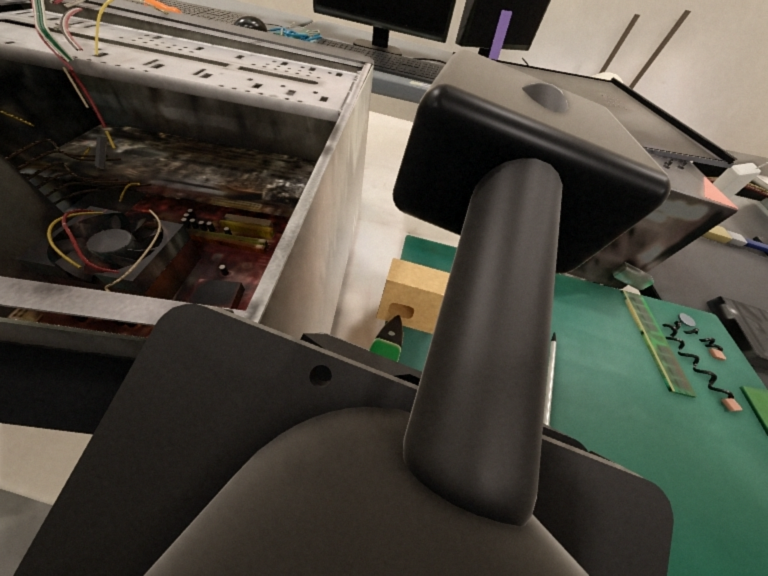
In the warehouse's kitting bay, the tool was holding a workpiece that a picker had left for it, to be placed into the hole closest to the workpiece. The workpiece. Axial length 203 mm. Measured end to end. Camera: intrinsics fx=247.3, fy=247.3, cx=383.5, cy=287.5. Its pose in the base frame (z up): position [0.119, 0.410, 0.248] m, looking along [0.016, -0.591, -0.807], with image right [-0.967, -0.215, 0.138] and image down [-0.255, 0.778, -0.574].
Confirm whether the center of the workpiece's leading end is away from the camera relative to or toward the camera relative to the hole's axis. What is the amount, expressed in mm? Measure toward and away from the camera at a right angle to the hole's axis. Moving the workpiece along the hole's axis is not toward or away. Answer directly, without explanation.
Away, 5.4 mm

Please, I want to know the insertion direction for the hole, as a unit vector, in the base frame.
[0.00, -0.93, -0.36]

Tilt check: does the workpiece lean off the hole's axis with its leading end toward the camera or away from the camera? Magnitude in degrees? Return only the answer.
Away, 1°

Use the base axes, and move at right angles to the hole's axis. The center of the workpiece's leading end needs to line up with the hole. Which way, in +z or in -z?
+z

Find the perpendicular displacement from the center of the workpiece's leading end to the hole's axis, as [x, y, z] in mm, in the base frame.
[-0.7, -2.0, 5.2]

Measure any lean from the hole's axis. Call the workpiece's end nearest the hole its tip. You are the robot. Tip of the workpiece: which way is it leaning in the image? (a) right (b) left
a

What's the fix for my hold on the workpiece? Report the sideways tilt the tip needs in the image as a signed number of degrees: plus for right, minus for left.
-7°

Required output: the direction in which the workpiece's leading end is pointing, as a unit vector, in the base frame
[-0.13, -0.93, -0.35]

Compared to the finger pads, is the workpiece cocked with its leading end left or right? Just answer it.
Right
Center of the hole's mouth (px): [401, 310]
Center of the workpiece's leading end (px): [398, 316]
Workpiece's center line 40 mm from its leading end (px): [386, 348]
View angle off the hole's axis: 37°
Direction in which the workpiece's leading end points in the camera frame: [0.27, -0.49, 0.83]
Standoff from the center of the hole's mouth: 1.1 mm
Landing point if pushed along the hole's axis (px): [398, 315]
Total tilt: 7°
